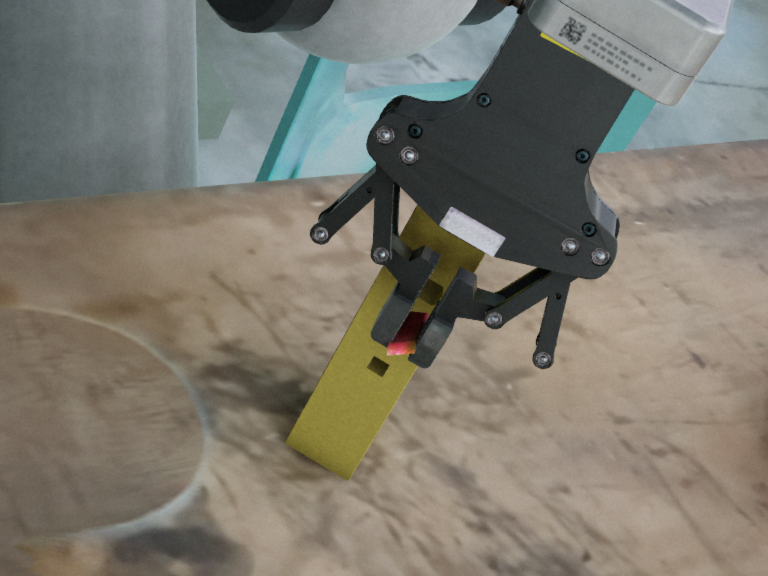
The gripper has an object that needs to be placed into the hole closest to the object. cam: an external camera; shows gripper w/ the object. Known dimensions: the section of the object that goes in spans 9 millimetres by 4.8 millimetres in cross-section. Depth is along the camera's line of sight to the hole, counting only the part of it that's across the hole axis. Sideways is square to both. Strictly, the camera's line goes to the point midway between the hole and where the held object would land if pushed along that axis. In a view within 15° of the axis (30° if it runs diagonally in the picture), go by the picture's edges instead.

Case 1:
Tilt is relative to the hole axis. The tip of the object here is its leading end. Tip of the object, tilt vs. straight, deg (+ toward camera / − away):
-8°
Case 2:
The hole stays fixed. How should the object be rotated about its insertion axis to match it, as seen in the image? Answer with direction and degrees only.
clockwise 25 degrees
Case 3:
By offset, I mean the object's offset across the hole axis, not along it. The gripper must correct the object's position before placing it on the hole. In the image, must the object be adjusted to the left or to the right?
To the left
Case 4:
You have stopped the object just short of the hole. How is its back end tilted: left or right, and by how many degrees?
Right, 4°
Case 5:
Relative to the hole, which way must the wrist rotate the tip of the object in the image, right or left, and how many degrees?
Right, 4 degrees
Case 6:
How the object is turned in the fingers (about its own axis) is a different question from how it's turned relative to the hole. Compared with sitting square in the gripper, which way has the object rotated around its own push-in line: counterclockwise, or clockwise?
It has rotated counterclockwise, by 26 degrees.
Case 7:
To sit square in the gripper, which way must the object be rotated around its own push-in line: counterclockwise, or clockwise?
It must be rotated clockwise, by 26 degrees.
